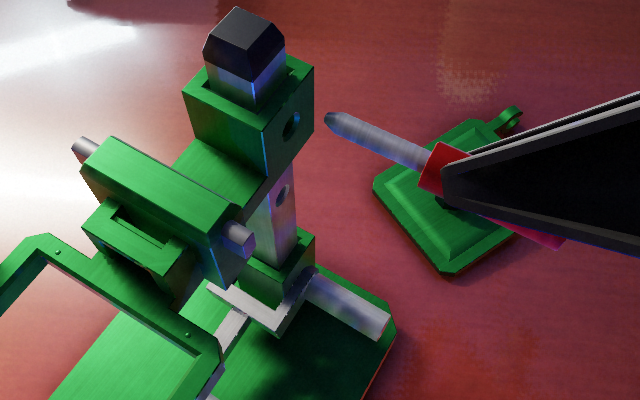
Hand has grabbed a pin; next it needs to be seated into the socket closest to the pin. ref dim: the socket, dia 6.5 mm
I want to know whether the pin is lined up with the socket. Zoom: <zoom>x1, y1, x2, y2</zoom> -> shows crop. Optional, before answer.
<zoom>240, 0, 420, 180</zoom>
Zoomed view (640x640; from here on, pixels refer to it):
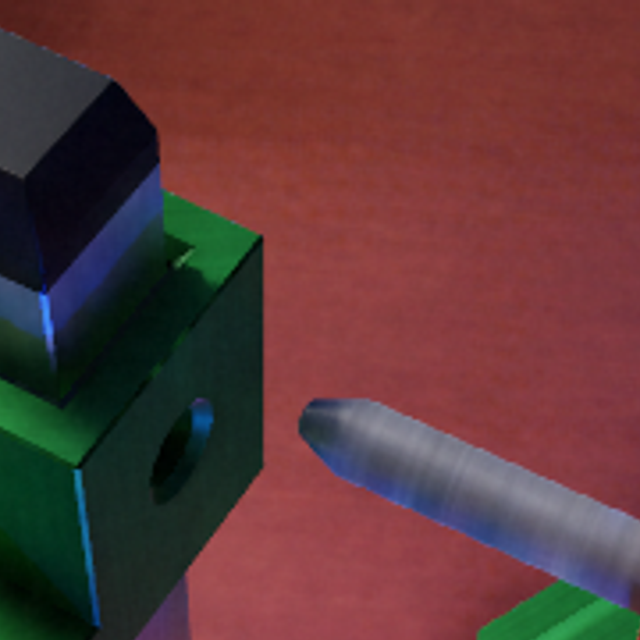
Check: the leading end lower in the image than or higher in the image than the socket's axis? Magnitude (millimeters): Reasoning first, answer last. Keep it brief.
Leading end at (304, 415), socket at (178, 451)
Gap along the axis ≈ 7.1 mm
Pushed straight in, it lands at (220, 374)
Its miss has a component of 87.2 px toward the top of the picture
Scale that way ≈ 13.68 px/mm
Offset = 87.2 / 13.68 = 6.4 mm
Answer: Higher, 6.4 mm
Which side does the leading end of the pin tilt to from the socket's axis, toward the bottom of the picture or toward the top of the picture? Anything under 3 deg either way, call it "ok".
ok
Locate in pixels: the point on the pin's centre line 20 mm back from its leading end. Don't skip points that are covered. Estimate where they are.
(552, 528)
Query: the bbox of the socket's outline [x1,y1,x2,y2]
[152, 408, 203, 493]
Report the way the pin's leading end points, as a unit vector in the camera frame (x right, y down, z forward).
[-0.88, -0.43, 0.22]
